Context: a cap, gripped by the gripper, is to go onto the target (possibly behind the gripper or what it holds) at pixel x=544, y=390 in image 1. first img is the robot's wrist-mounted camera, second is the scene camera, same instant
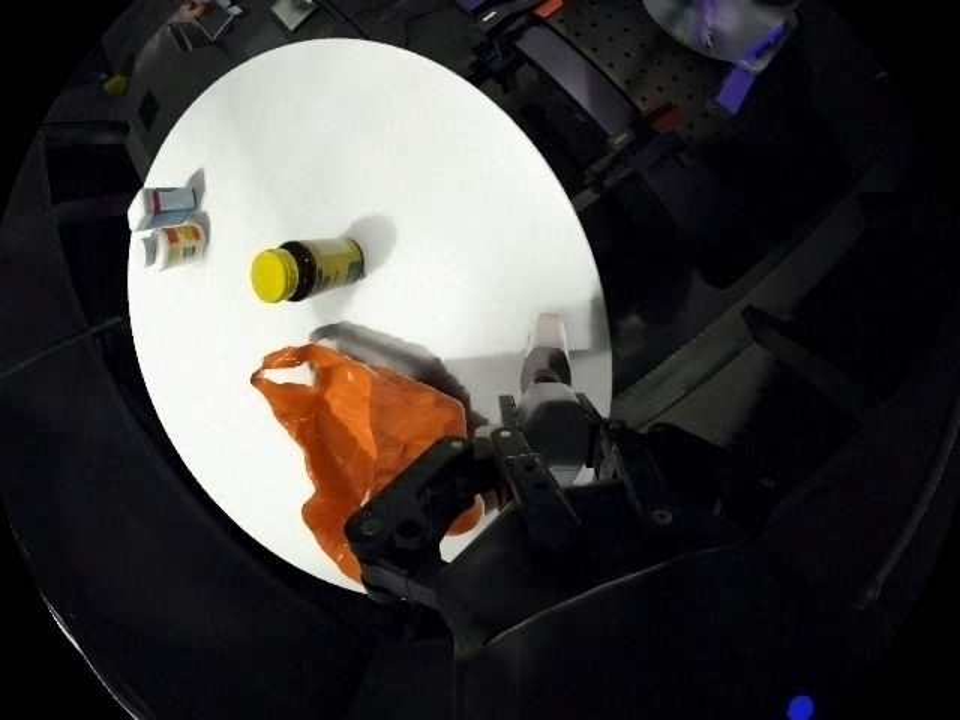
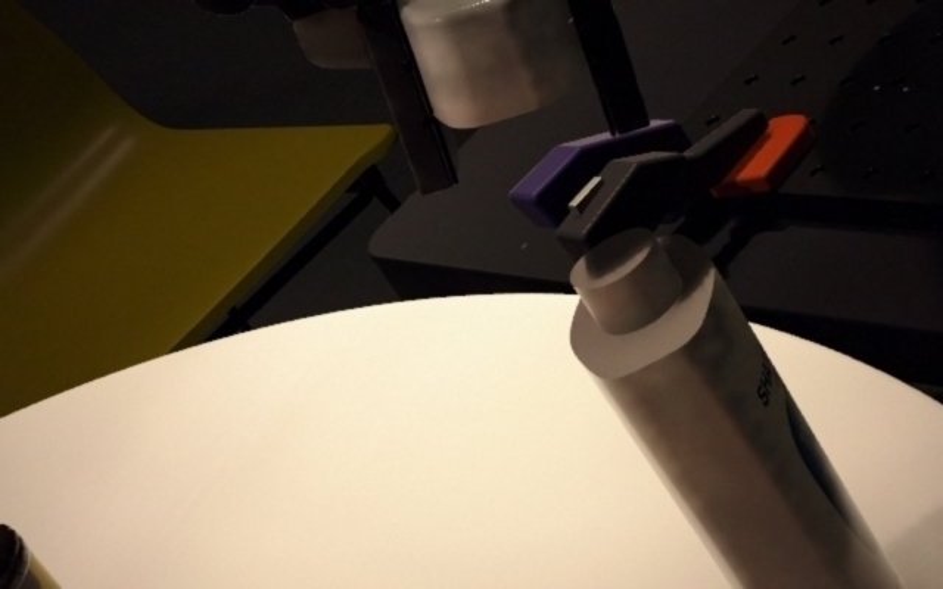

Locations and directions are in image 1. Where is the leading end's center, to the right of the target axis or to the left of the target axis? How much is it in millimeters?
right, 2.2 mm

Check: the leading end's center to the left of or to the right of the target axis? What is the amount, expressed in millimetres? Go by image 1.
right, 2.2 mm

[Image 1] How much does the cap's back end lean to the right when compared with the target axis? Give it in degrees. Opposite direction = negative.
13

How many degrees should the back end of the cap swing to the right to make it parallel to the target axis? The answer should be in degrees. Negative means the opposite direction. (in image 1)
-13

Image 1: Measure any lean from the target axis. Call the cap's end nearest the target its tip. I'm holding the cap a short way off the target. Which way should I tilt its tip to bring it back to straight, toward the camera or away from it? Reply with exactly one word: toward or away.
toward

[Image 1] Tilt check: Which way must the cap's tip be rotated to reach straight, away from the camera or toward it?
The tip must be rotated 4° toward the camera.
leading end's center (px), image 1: (545, 427)
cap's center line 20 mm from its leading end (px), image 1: (554, 449)
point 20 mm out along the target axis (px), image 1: (543, 406)
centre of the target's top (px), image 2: (611, 257)
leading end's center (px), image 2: (508, 75)
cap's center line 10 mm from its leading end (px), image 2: (491, 24)
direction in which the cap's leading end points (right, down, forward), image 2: [0.31, 0.86, 0.40]
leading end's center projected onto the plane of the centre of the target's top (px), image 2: (621, 250)
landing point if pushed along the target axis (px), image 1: (548, 389)

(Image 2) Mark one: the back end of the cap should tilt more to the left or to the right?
left

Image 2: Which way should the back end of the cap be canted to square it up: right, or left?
It should be canted left.

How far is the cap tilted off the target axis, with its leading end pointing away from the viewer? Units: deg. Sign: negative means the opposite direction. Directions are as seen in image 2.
-1
